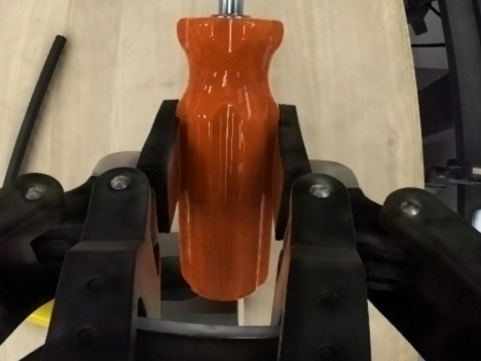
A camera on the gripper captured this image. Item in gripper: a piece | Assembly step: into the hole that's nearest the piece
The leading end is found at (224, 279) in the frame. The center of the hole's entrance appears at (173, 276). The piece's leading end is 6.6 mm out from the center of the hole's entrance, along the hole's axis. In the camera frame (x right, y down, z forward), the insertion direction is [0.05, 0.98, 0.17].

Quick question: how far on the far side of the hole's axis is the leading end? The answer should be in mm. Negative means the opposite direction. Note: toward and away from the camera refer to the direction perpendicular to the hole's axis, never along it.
-13.5

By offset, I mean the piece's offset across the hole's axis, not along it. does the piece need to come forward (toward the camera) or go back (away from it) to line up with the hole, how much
back, 13.5 mm

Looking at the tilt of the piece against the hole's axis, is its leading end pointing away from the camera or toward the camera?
away

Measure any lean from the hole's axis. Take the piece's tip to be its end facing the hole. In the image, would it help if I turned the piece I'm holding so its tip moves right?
Yes

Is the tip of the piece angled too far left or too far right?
Too far left
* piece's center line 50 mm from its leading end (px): (227, 142)
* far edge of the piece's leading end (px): (219, 257)
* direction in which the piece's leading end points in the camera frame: [-0.02, 0.98, 0.19]
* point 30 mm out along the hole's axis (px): (164, 208)
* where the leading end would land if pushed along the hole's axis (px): (225, 293)
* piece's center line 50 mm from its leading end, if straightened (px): (214, 141)
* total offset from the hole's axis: 22.5 mm
